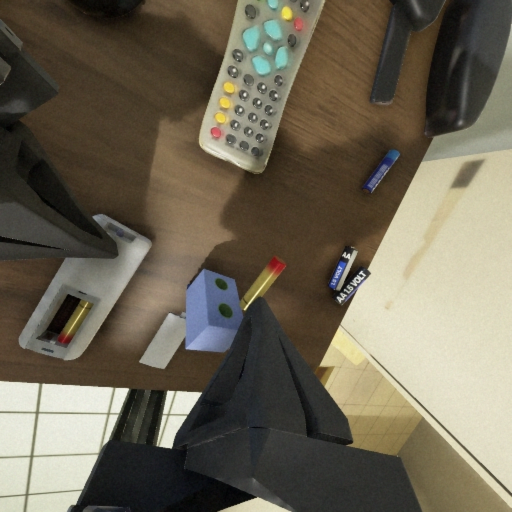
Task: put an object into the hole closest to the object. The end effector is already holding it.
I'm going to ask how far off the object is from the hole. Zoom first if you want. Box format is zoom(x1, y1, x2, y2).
zoom(190, 250, 290, 350)
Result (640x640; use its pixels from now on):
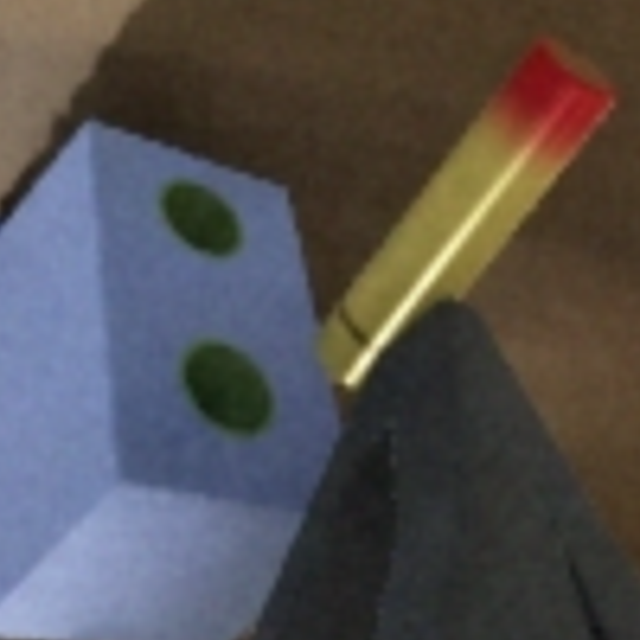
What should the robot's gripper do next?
Swing the object's rear end 7° down in the image and 6° towards the camera, pivoting on its leading end. Move the object 0.0079 m up in the image and 0.0036 m towards the camera. Then guide it straight in.
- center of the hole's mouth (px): [228, 387]
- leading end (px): [346, 368]
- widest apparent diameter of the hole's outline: 101 px
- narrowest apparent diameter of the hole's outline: 67 px
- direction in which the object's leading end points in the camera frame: [-0.56, 0.78, 0.27]
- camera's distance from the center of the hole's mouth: 15.2 cm
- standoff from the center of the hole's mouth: 0.0112 m
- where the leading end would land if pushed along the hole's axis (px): [289, 423]
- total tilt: 10°
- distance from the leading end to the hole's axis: 0.0087 m
